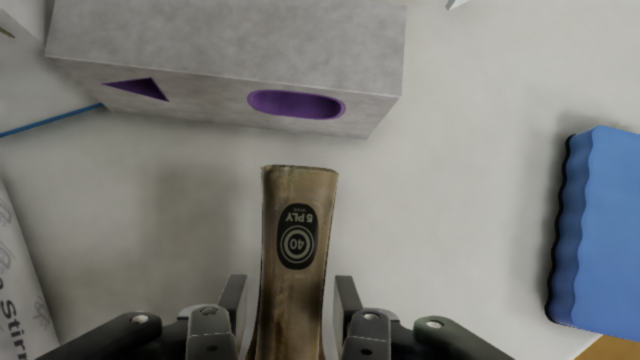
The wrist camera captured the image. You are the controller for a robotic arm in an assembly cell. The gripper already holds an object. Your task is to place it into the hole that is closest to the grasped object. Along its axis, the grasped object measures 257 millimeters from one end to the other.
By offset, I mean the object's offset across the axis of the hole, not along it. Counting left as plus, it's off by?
-4.1 mm

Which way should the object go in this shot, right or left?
It should go left.

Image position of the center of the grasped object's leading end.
(300,169)

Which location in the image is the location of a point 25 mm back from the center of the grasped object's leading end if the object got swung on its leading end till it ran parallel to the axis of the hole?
(294,227)

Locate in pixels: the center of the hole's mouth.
(296,106)

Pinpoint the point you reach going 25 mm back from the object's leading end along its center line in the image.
(294,227)

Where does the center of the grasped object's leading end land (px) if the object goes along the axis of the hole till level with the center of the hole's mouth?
(306,106)

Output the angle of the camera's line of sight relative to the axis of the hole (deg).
71

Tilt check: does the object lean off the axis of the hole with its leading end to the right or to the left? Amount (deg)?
0 degrees

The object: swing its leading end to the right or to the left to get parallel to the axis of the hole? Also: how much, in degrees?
0 degrees
